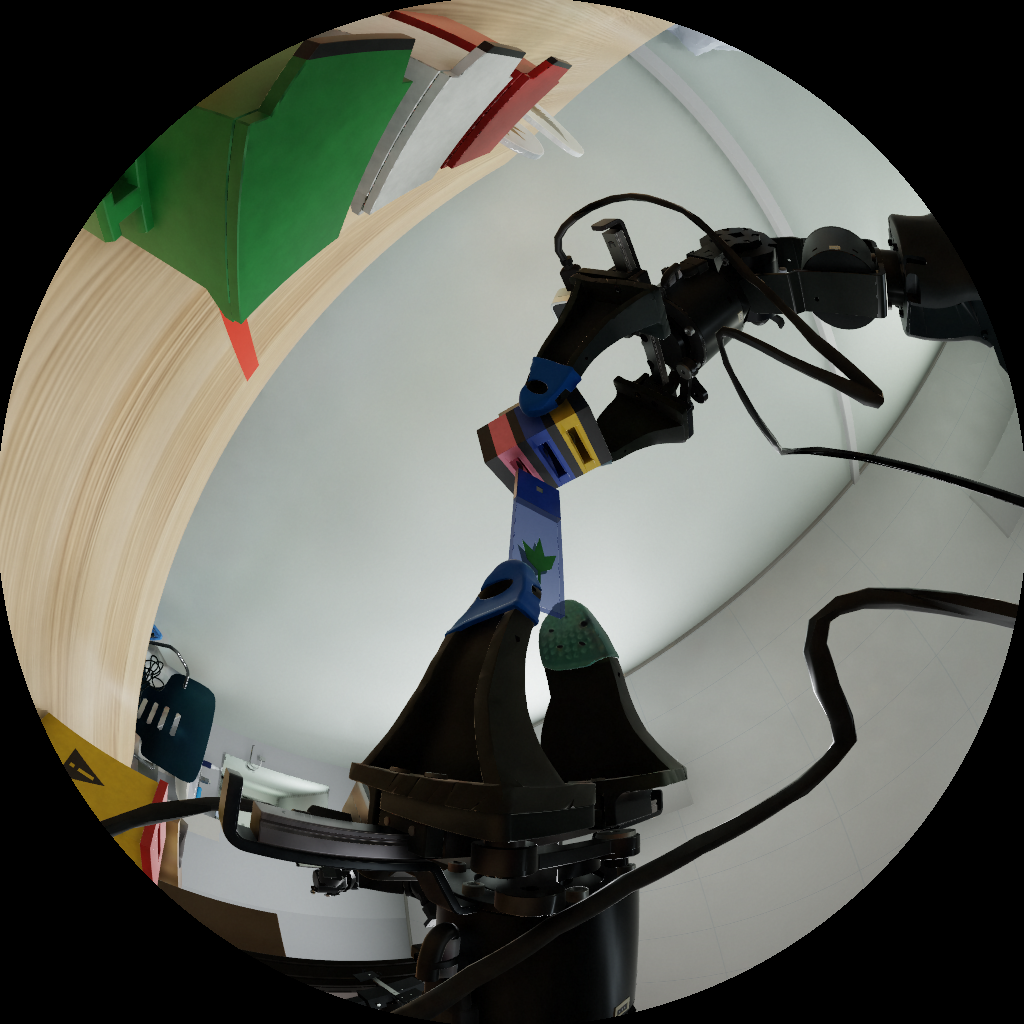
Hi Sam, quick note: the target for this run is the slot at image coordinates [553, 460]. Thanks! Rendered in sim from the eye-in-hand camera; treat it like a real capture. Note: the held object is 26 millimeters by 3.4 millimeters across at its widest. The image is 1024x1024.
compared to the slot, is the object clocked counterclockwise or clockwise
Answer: counterclockwise
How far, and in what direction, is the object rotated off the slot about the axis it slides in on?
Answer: 28.8 degrees counterclockwise
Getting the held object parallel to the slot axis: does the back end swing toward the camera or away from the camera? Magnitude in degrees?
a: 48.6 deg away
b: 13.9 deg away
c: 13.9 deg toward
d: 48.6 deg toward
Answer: b
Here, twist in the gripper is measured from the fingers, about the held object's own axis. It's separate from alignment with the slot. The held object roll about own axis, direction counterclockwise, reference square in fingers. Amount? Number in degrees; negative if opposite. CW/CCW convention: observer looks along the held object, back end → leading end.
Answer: 14.3
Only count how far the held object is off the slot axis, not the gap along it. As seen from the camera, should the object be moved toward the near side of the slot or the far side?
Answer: near
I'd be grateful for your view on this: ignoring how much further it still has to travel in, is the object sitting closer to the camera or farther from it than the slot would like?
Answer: farther
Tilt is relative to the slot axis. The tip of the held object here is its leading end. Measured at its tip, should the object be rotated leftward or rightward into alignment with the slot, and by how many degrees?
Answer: Leftward, 12.2°
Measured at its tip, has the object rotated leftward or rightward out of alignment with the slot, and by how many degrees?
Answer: Rightward, 12.2°
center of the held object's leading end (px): [537, 481]
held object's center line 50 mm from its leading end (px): [537, 555]
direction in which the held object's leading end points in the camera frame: [0.06, -0.68, 0.73]
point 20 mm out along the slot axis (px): [565, 488]
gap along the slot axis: 5 mm
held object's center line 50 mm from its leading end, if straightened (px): [567, 562]
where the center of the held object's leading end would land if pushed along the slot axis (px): [535, 474]
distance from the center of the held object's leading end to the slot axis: 12 mm
